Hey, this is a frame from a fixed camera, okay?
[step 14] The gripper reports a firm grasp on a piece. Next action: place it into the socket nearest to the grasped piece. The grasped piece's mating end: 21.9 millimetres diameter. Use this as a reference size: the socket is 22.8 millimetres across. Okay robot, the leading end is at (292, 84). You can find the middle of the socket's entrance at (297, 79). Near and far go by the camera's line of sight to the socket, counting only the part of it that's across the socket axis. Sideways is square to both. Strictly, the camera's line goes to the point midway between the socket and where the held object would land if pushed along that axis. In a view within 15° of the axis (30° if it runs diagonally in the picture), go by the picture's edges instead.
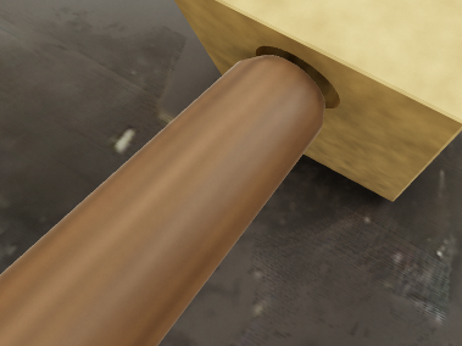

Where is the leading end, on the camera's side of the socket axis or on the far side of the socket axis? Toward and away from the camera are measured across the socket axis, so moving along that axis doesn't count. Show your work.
Leading end at (292, 84), socket at (297, 79)
Gap along the axis ≈ 3.3 mm
Pushed straight in, it lands at (301, 72)
Its miss has a component of 7.8 px towards the camera
Scale that way ≈ 1.55 px/mm
Offset = 7.8 / 1.55 = 5.0 mm
Final answer: Camera's side
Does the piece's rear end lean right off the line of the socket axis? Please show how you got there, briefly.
Leading end at (292, 84)
30 mm back along its center line: (178, 208)
If it were straight, that would be at (193, 216)
The difference has a component of 16.7 px left
At about 6.16 px/mm, that's 16.7 / 6.16 = 2.7 mm
Its rear end leans asin(2.7 / 30) = 5° that way, so its leading end points right
Final answer: No
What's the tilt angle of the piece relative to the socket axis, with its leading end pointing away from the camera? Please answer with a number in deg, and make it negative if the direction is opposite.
7
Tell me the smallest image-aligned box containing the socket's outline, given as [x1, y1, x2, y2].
[255, 45, 339, 108]
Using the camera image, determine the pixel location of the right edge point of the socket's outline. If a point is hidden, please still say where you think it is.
(337, 106)
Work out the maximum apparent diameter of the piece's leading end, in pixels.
86 px
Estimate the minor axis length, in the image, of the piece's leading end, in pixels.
38 px
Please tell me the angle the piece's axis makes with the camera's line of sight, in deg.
64°
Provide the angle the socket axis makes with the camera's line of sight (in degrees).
70°
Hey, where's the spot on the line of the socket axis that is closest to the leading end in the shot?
(289, 90)
